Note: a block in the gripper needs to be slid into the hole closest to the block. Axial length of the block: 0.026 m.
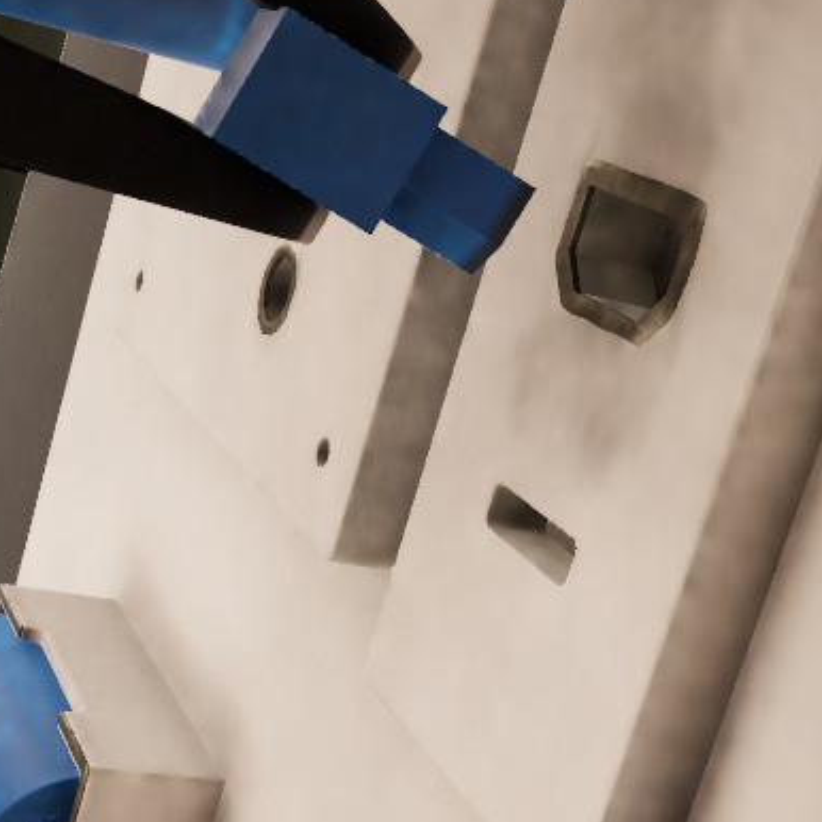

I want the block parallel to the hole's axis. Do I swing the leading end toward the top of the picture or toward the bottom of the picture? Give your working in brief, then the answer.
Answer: Leading end at (484, 223)
20 mm back along its center line: (291, 103)
If it were straight, that would be at (276, 172)
The difference has a component of 72.1 px toward the top of the picture
At about 11.99 px/mm, that's 72.1 / 11.99 = 6.0 mm
Its tail end leans asin(6.0 / 20) = 17° that way, so its leading end points toward the bottom of the picture
Final answer: Up
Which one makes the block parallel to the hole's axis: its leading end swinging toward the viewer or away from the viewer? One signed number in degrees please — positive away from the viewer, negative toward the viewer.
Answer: 12
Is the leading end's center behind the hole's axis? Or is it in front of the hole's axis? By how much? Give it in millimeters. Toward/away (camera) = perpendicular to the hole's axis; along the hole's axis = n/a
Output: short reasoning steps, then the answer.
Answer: Leading end at (484, 223), hole at (620, 255)
Gap along the axis ≈ 14.5 mm
Pushed straight in, it lands at (622, 257)
Its miss has a component of 2.3 px toward the viewer
Scale that way ≈ 5.77 px/mm
Offset = 2.3 / 5.77 = 0.4 mm
Final answer: In front, 0.4 mm
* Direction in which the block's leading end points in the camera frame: [0.84, 0.48, 0.23]
